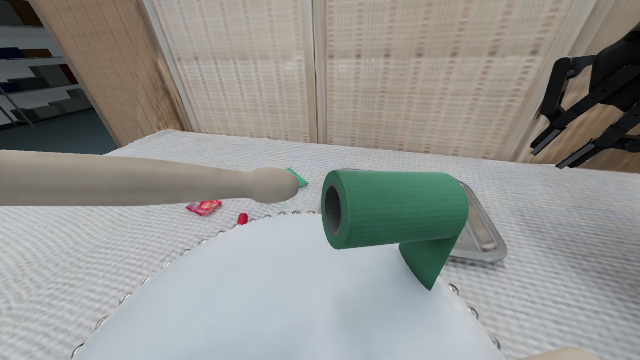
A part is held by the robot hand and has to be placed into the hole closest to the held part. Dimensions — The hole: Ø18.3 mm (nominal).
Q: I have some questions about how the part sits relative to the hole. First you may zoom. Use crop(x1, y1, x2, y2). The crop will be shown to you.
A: crop(100, 60, 380, 340)
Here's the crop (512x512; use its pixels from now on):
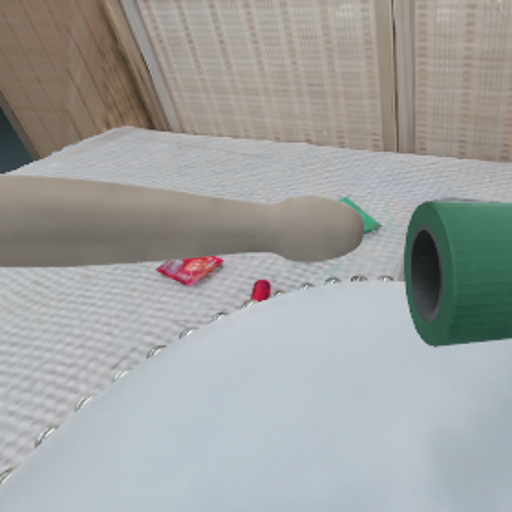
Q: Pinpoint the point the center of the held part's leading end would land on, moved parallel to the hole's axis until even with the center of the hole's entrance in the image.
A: [423, 229]
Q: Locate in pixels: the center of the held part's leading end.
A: [363, 230]
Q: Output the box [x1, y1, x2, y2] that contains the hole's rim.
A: [411, 230, 440, 316]
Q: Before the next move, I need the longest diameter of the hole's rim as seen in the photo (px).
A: 86
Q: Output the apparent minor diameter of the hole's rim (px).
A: 29
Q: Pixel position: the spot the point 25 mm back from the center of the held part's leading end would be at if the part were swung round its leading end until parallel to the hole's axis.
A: [231, 231]
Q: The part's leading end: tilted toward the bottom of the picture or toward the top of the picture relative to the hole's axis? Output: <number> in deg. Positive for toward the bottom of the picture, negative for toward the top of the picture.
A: 2.3
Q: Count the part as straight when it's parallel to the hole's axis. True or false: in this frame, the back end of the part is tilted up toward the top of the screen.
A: True
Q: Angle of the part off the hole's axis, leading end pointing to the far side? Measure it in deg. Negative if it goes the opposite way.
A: -2.2
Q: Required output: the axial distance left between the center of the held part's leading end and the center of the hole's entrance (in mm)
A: 13.1
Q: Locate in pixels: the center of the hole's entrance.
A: [424, 272]
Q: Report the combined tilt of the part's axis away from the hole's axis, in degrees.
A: 3.1
